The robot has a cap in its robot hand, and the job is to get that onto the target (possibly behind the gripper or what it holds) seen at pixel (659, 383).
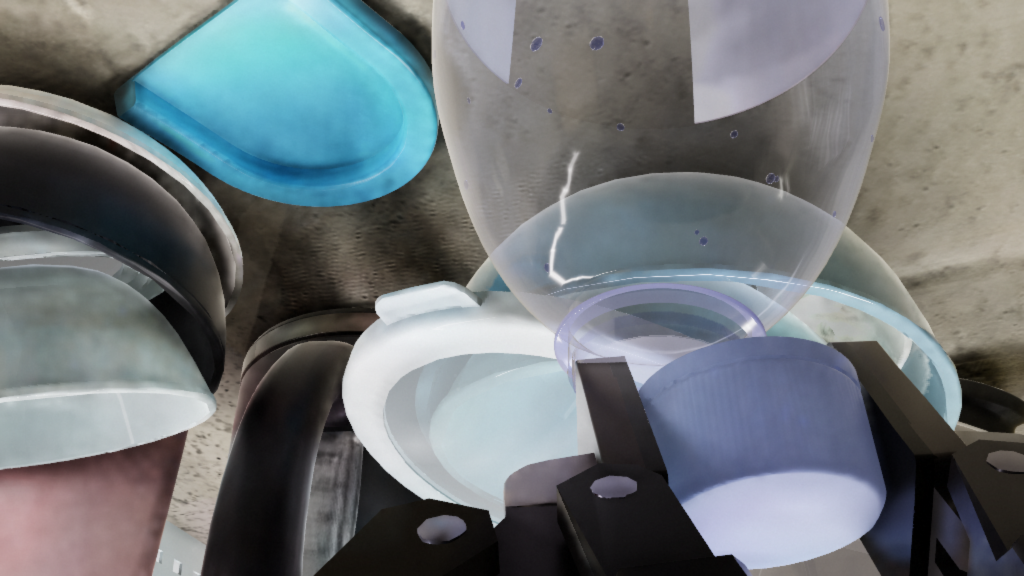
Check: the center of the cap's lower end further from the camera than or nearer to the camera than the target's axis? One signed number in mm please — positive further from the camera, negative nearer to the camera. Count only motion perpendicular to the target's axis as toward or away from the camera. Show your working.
Leading end at (743,398), target at (659,383)
Gap along the axis ≈ 5.7 mm
Pushed straight on, it lands at (741,362)
Its miss has a component of 18.9 px nearer to the camera
Scale that way ≈ 3.73 px/mm
Offset = 18.9 / 3.73 = 5.1 mm
Final answer: -5.1
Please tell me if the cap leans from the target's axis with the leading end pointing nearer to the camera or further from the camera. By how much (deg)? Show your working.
If it were straight, the cap would be seen about 60° from end-on
It's seen about 60° from end-on
Its back end leans 60 - 60 = 0°
Final answer: 0°
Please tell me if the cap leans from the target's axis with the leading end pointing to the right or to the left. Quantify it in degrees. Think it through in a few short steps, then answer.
Leading end at (743,398)
10 mm back along its center line: (757,464)
If it were straight, that would be at (748,465)
The difference has a component of 9.4 px to the right
At about 7.86 px/mm, that's 9.4 / 7.86 = 1.2 mm
Its back end leans asin(1.2 / 10) = 7° that way, so its leading end points to the left
Final answer: Left, 7°
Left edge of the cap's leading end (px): (631,413)
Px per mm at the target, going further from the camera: 3.6
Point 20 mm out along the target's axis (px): (661,513)
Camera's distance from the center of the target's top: 16.9 cm
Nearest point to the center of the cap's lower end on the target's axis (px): (660,419)
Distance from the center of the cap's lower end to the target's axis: 12.5 mm
